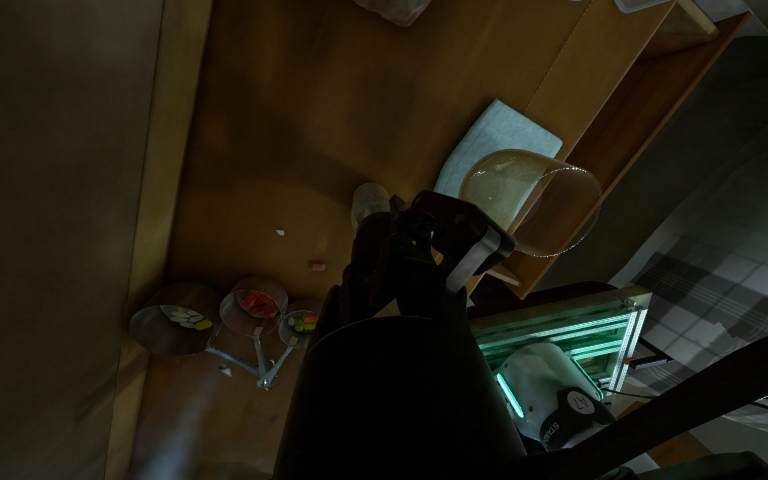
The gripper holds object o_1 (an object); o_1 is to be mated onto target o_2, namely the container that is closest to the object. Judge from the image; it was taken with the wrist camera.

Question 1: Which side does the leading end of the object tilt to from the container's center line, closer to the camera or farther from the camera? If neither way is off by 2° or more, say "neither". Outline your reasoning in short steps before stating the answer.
If it were straight, the object would be seen about 22° from end-on
It's seen about 32° from end-on
Its rear end leans 32 - 22 = 10° farther from the camera, so its leading end points closer to the camera
Answer: closer

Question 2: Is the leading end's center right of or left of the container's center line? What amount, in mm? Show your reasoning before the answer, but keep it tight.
Leading end at (383, 236), container at (375, 223)
Gap along the axis ≈ 13.6 mm
Pushed straight on, it lands at (381, 230)
Its miss has a component of 4.7 px right
Scale that way ≈ 1.18 px/mm
Offset = 4.7 / 1.18 = 4.0 mm
Answer: right, 4.0 mm

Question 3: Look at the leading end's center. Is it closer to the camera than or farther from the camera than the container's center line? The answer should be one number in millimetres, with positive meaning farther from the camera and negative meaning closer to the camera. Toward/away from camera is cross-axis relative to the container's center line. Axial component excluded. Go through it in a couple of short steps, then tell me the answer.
Leading end at (383, 236), container at (375, 223)
Gap along the axis ≈ 13.6 mm
Pushed straight on, it lands at (381, 230)
Its miss has a component of 8.1 px farther from the camera
Scale that way ≈ 1.11 px/mm
Offset = 8.1 / 1.11 = 7.3 mm
Answer: 7.3
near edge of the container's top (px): (370, 201)
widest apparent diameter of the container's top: 46 px
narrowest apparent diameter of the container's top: 43 px
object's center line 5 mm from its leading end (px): (383, 239)
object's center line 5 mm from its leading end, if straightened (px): (383, 238)
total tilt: 10°
